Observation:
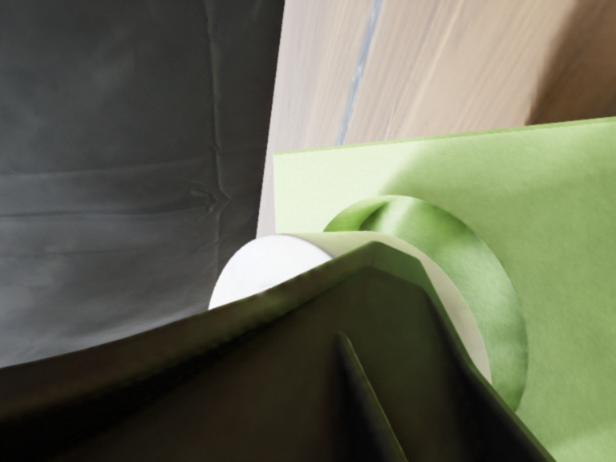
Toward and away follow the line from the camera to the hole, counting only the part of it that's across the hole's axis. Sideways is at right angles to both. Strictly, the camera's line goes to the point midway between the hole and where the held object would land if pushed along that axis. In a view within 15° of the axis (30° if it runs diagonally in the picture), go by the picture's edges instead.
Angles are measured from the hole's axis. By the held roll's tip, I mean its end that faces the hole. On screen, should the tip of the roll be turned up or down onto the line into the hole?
up

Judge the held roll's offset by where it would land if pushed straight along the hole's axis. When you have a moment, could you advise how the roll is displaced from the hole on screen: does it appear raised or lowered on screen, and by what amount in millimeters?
Lowered, 5.7 mm

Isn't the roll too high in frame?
No

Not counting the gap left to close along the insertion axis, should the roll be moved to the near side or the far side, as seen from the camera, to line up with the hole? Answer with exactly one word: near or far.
near

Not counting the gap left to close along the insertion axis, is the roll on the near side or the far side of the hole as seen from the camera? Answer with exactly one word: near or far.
far

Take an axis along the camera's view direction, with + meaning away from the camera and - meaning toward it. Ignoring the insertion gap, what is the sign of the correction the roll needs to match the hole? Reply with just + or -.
-
